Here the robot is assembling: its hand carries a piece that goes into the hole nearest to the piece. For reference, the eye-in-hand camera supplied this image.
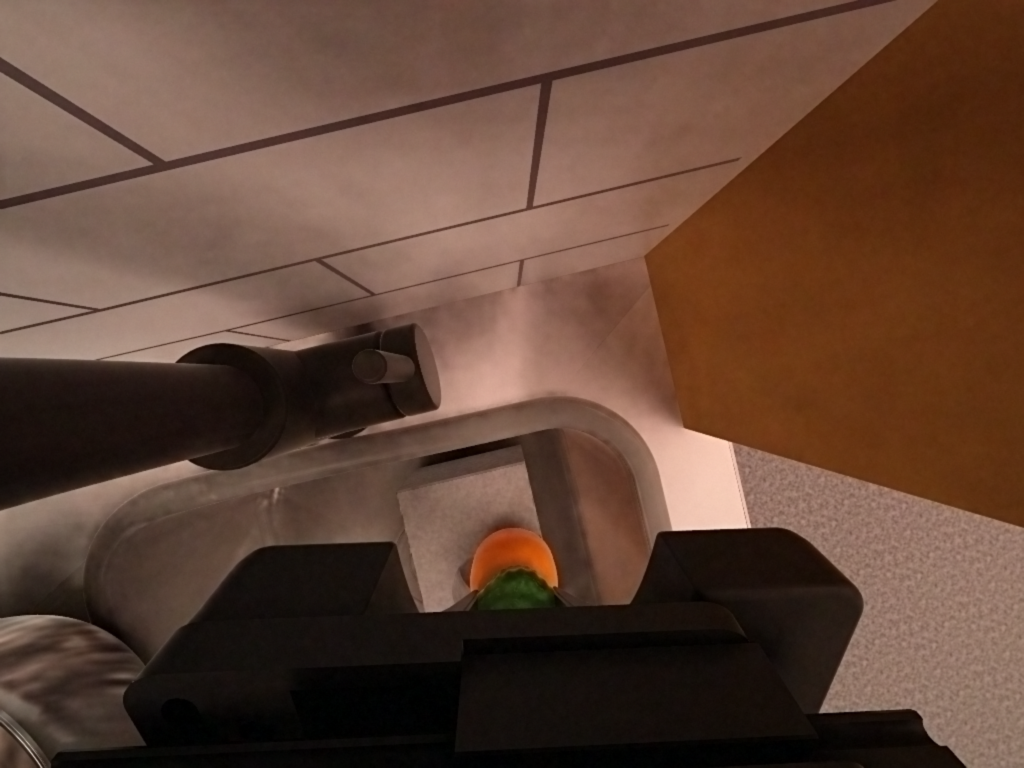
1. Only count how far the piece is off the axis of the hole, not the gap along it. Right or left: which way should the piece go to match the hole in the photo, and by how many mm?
Left, 10.1 mm

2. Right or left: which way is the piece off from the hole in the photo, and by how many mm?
Right, 10.1 mm

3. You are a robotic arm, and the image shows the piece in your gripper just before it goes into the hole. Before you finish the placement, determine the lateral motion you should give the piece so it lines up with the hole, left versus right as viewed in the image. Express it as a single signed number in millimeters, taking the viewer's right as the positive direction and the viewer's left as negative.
-10.1 mm

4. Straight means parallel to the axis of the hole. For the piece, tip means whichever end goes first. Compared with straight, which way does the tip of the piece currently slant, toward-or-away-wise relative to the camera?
Away from the camera

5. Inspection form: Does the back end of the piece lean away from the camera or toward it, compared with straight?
The back end leans 4° toward the camera.

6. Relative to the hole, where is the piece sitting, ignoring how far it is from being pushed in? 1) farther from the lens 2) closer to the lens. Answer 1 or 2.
2

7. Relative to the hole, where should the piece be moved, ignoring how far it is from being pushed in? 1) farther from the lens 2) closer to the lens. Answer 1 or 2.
1

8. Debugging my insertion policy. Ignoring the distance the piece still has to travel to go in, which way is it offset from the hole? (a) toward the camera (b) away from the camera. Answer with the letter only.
a
